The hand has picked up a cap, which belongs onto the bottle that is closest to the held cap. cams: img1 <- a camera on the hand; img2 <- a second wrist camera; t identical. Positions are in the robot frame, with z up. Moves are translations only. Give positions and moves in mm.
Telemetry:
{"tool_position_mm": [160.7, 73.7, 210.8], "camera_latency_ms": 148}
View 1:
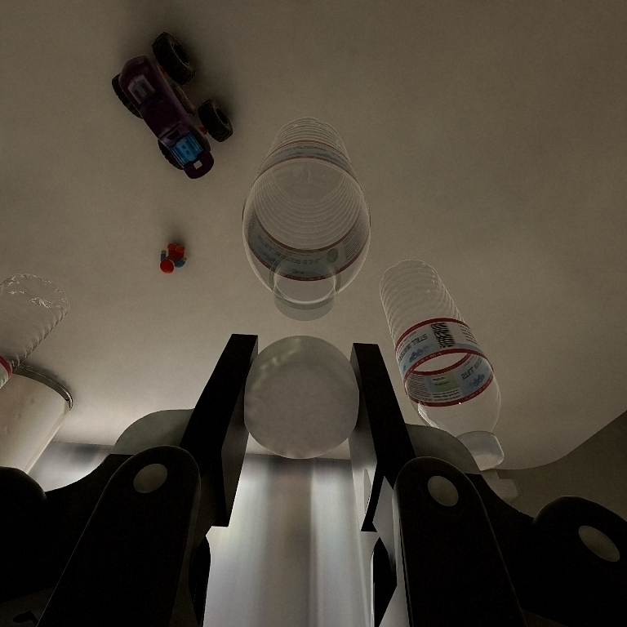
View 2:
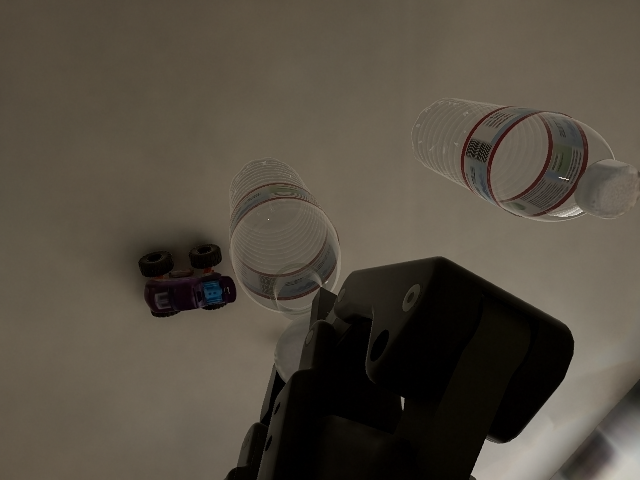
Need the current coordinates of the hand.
[160.7, 73.7, 210.8]
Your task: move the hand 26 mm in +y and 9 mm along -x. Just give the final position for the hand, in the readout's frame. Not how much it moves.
[151.7, 99.7, 210.8]
